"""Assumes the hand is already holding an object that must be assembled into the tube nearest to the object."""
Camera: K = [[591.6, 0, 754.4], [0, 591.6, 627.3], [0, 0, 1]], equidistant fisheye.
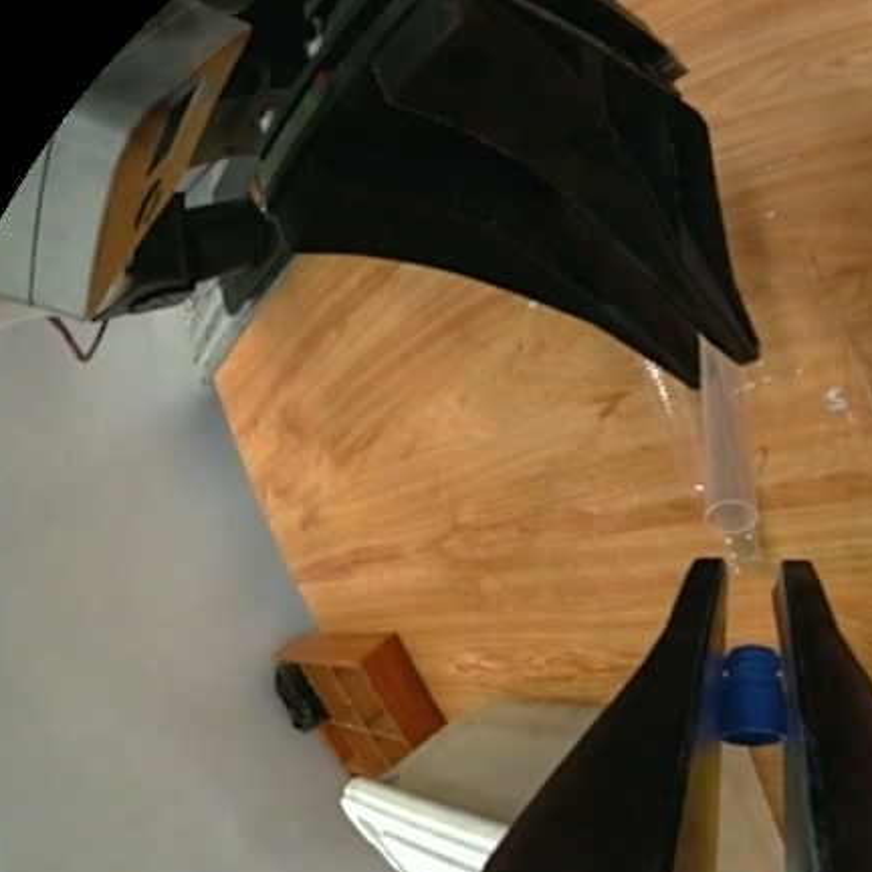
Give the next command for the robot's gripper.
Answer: Tilt the object's rear end 3.9° to the right, pivoting on its leading end. Shift the object 2.2 mm to the left and 4.3 mm away from the viewer. Then push it straight in.

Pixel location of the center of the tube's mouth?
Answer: (731, 517)

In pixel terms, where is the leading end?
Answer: (752, 653)

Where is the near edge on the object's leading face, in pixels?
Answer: (751, 642)

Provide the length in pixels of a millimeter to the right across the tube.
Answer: 4.4

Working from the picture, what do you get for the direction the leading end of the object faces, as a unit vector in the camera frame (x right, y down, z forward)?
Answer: [-0.01, -0.91, 0.42]

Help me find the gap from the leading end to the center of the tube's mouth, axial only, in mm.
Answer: 35.2 mm

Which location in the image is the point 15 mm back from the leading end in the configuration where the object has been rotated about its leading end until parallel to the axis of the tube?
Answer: (758, 729)

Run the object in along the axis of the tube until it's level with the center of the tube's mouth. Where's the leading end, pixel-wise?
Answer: (740, 505)
